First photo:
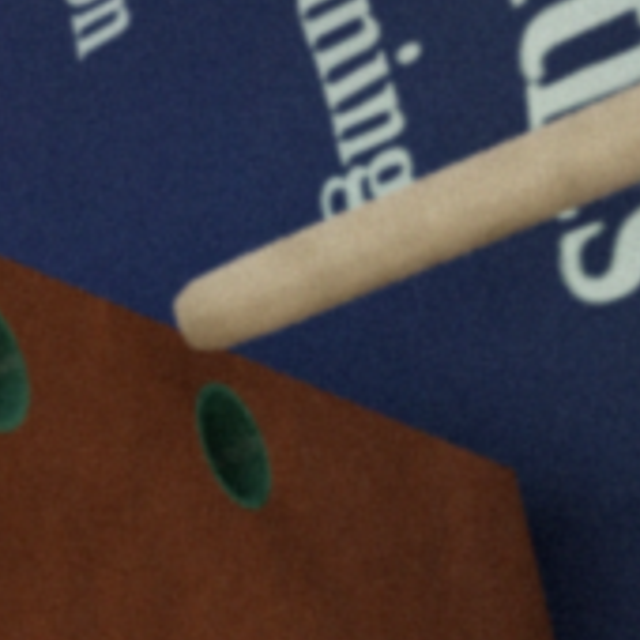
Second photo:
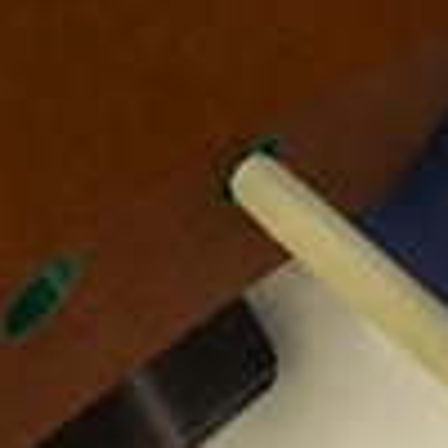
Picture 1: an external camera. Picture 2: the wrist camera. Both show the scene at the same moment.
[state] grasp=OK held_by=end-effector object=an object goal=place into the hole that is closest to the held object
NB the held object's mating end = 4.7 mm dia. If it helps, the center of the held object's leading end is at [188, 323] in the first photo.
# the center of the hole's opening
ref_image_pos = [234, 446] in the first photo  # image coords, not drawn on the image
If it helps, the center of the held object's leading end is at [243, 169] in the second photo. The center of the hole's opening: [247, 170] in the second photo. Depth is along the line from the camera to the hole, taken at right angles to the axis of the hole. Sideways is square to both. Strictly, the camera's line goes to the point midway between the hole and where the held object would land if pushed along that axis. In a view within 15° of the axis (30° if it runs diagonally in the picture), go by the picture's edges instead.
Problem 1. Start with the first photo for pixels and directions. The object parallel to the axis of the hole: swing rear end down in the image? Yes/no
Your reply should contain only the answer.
no
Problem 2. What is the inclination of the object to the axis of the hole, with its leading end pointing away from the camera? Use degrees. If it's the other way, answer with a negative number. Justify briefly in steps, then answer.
Leading end at [188, 323]
20 mm back along its center line: [493, 195]
If it were straight, that would be at [482, 186]
The difference has a component of 8.2 px farther from the camera
At about 5.82 px/mm, that's 8.2 / 5.82 = 1.4 mm
Its rear end leans asin(1.4 / 20) = 4° that way, so its leading end points closer to the camera
Answer: -4
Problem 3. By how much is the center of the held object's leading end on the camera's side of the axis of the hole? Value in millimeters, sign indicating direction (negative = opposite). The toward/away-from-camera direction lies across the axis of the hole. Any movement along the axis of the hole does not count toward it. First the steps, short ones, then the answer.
The first photo: leading end at [188, 323], hole at [234, 446]
The second photo: leading end at [243, 169], hole at [247, 170]
Let g be the gap along the axis, d the offset away from the first photo's camera, and s the offset downward in the first photo
s ≈ -7.9 mm
In the first photo it looks 0.2 mm out along the axis: 0.9 g + 0.44 d + 0.01 s = 0.2
In the second photo it looks 0.2 mm across the axis (down is positive): -0.91 d + 0.41 s = 0.2
Solving: g = 2.2 mm, d = -3.8 mm
Answer: +3.8
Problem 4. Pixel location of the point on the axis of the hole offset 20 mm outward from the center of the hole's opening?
[518, 325]
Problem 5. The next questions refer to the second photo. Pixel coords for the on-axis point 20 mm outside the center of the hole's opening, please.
[409, 328]
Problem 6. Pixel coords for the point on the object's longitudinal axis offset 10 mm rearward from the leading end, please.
[333, 249]
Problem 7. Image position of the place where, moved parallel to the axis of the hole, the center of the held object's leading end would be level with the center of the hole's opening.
[224, 150]
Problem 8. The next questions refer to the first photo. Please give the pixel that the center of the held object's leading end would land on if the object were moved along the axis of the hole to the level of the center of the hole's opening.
[158, 337]
